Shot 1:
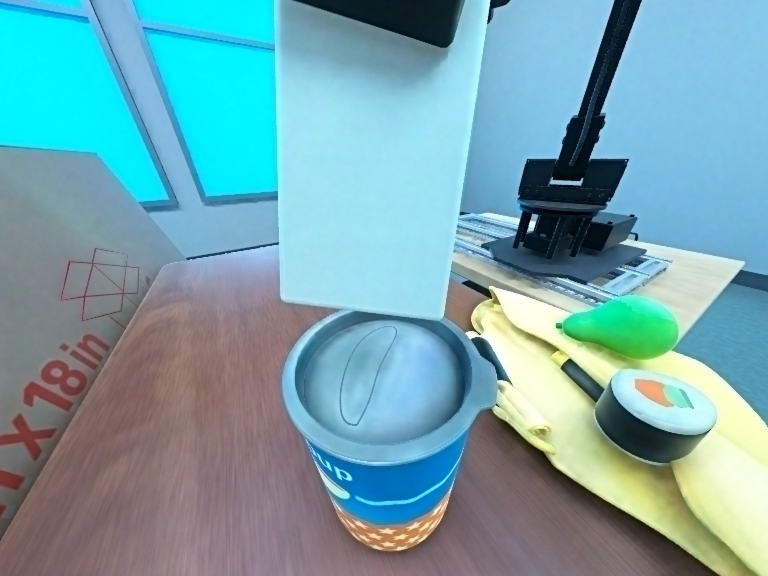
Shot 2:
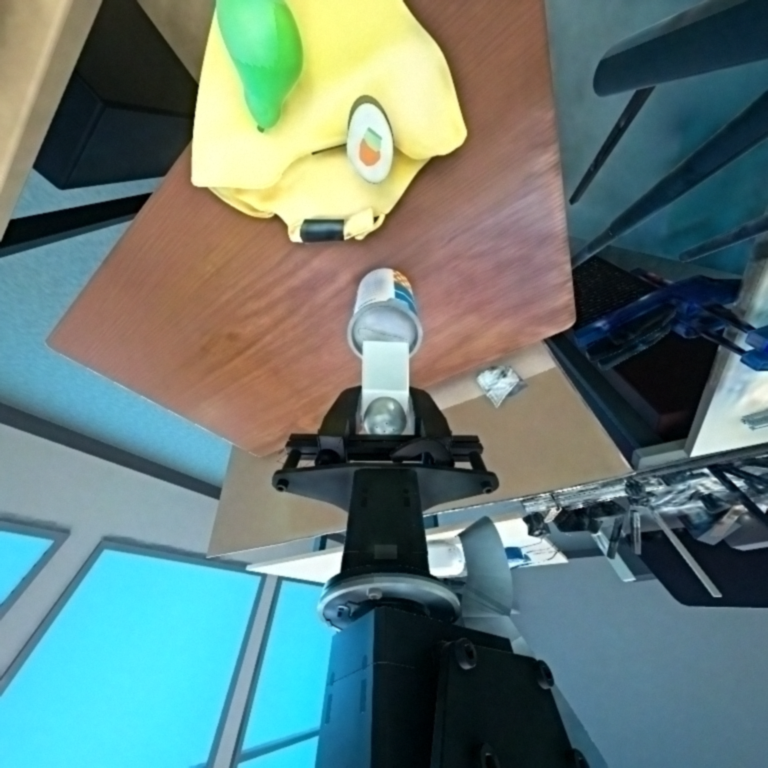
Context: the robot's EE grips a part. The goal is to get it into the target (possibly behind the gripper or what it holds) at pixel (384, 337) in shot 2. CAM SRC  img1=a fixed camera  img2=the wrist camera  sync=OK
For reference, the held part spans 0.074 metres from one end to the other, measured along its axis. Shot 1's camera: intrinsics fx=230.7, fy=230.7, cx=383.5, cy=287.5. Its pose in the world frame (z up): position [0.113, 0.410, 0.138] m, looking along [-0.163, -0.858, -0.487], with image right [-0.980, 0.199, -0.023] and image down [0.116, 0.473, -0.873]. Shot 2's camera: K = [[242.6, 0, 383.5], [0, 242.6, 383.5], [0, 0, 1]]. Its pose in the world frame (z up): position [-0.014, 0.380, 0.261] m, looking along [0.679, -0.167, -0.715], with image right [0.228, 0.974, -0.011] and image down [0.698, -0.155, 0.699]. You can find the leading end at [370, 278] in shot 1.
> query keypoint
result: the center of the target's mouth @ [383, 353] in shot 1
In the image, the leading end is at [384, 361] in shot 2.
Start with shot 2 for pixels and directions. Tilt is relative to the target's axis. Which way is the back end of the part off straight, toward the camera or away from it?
Toward the camera, by 7°.
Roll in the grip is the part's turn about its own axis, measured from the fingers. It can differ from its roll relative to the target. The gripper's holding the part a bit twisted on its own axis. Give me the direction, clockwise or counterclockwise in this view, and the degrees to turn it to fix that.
Counterclockwise, 2°
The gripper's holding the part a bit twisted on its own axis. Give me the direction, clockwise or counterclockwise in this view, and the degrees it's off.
Clockwise, 2°
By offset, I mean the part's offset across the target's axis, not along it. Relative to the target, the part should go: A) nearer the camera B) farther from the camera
A
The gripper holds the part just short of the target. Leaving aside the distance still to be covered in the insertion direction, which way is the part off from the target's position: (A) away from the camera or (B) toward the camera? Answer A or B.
A
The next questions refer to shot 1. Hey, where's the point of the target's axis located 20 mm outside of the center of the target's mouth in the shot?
[381, 305]
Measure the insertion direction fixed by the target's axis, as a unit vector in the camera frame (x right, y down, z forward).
[0.02, 0.87, 0.49]
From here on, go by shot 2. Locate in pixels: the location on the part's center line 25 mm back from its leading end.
[384, 379]
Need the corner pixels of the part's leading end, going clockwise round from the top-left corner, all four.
[363, 339], [408, 341], [404, 380], [363, 378]
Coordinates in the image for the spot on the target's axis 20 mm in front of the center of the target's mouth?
[384, 351]
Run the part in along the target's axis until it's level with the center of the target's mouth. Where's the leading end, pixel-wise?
[385, 340]
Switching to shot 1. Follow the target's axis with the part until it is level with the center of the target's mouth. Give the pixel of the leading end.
[374, 353]
